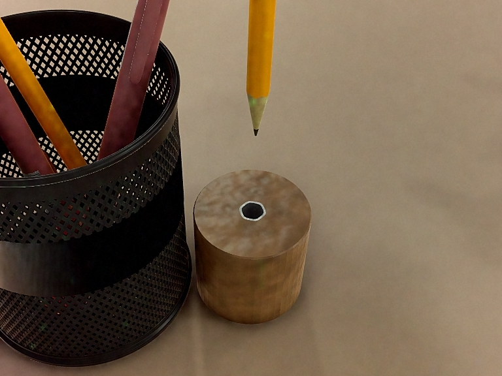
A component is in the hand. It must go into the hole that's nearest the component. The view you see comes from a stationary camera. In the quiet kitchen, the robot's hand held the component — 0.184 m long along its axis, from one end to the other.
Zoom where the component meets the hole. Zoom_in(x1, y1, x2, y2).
zoom_in(120, 20, 370, 270)
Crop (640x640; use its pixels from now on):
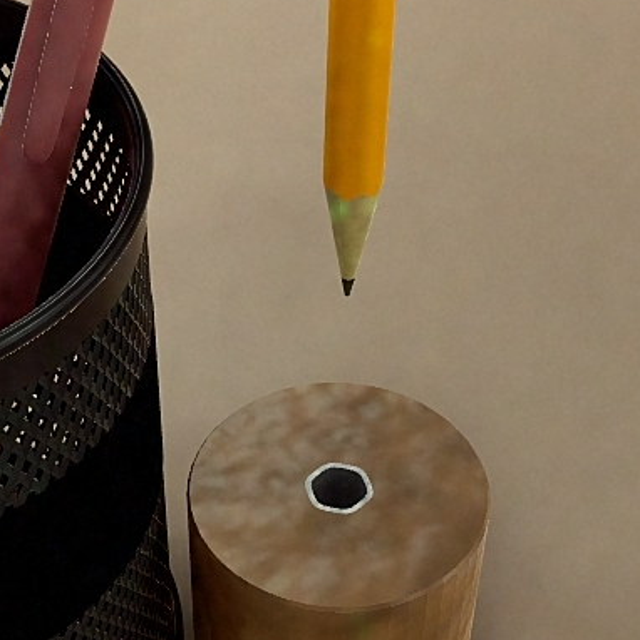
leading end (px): (347, 295)
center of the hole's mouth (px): (339, 487)
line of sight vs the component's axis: 49 deg
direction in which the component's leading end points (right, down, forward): [-0.03, 0.70, 0.71]
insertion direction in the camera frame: [-0.03, 0.68, 0.73]
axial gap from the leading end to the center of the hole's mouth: 33.1 mm
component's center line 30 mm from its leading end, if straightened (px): (356, 102)
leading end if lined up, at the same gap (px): (347, 317)
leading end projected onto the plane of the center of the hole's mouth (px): (338, 465)
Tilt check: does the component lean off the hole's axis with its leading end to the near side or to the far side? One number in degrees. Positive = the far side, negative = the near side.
-1
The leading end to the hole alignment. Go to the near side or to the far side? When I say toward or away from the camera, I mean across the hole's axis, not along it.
near side
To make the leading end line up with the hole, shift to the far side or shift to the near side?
near side
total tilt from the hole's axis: 1 deg
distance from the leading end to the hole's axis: 4.2 mm
